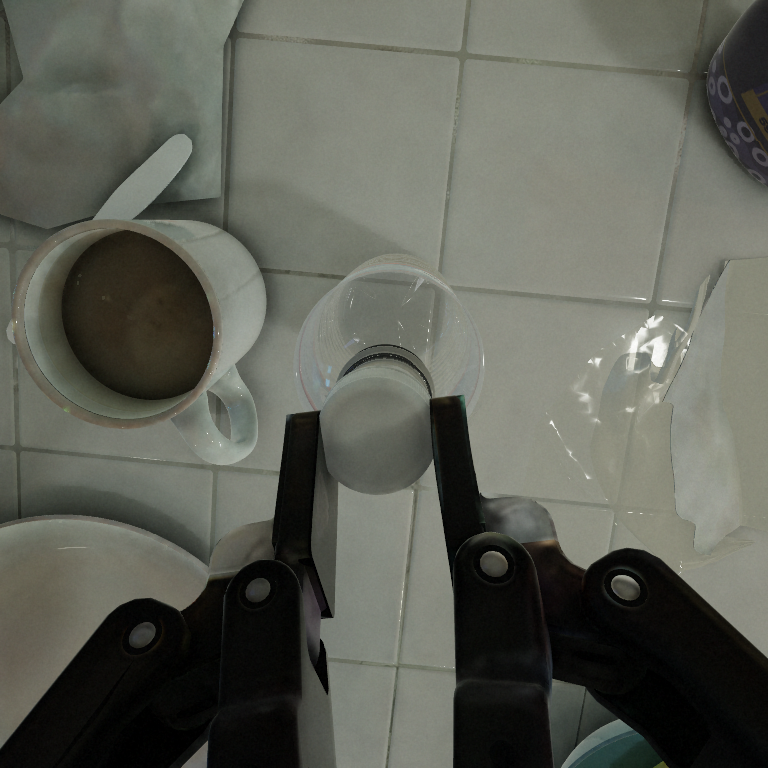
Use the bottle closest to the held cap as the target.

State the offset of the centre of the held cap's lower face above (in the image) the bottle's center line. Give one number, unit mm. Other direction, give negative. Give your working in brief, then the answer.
Leading end at (378, 422), bottle at (383, 405)
Gap along the axis ≈ 27.3 mm
Pushed straight on, it lands at (382, 393)
Its miss has a component of 11.7 px toward the top of the picture
Scale that way ≈ 3.75 px/mm
Offset = 11.7 / 3.75 = 3.1 mm
=> 3.1
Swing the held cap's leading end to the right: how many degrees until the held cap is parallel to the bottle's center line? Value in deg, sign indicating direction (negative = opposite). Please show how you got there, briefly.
Leading end at (378, 422)
10 mm back along its center line: (376, 434)
If it were straight, that would be at (376, 436)
The difference has a component of 0.1 px to the right
At about 4.81 px/mm, that's 0.1 / 4.81 = 0.0 mm
Its back end leans asin(0.0 / 10) = 0° that way
=> 0
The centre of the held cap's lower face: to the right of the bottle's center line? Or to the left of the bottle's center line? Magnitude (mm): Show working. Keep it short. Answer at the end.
Leading end at (378, 422), bottle at (383, 405)
Gap along the axis ≈ 27.3 mm
Pushed straight on, it lands at (382, 393)
Its miss has a component of 0.5 px to the left
Scale that way ≈ 3.86 px/mm
Offset = 0.5 / 3.86 = 0.1 mm
=> left, 0.1 mm
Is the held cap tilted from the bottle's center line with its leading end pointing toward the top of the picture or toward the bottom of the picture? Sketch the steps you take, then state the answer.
Leading end at (378, 422)
10 mm back along its center line: (376, 434)
If it were straight, that would be at (376, 436)
The difference has a component of 1.5 px toward the top of the picture
At about 4.61 px/mm, that's 1.5 / 4.61 = 0.3 mm
Its back end leans asin(0.3 / 10) = 2° that way, so its leading end points toward the bottom of the picture
=> down
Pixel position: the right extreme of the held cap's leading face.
(437, 423)
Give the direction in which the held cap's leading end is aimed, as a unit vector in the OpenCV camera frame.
[0.03, -0.19, 0.98]
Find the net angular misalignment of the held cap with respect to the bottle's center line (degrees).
2°
